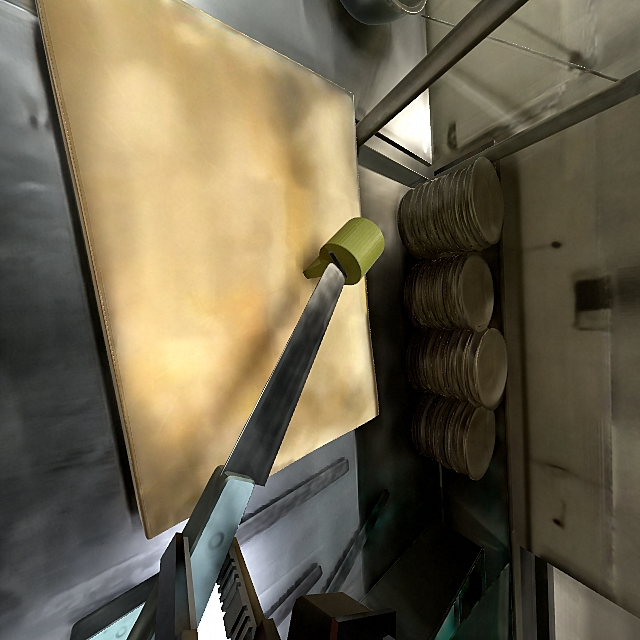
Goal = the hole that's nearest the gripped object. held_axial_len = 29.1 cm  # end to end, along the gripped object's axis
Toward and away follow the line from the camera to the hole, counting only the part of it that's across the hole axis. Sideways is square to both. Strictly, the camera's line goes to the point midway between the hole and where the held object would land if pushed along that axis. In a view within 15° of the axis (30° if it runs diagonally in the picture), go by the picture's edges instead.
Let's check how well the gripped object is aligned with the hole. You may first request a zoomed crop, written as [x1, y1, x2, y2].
[260, 240, 390, 370]
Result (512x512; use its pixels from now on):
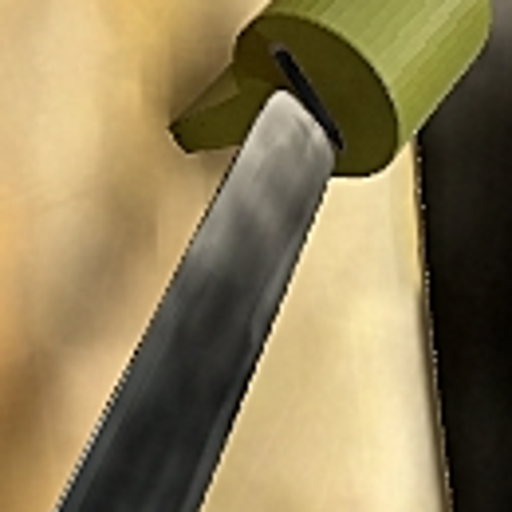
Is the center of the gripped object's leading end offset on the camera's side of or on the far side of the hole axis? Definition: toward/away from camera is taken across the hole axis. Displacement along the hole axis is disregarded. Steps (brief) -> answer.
Leading end at [308, 115], hole at [312, 102]
Gap along the axis ≈ 9.9 mm
Pushed straight in, it lands at [331, 89]
Its miss has a component of 22.5 px towards the camera
Scale that way ≈ 2.71 px/mm
Offset = 22.5 / 2.71 = 8.3 mm
=> Camera's side
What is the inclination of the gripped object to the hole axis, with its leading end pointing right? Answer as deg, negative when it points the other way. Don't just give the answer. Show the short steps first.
Leading end at [308, 115]
50 mm back along its center line: [228, 294]
If it were straight, that would be at [177, 263]
The difference has a component of 58.7 px right
At about 4.87 px/mm, that's 58.7 / 4.87 = 12.1 mm
Its rear end leans asin(12.1 / 50) = 14° that way, so its leading end points left
=> -14
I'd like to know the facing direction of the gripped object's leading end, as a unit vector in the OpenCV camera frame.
[0.36, -0.83, 0.43]
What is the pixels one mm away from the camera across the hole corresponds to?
2.6
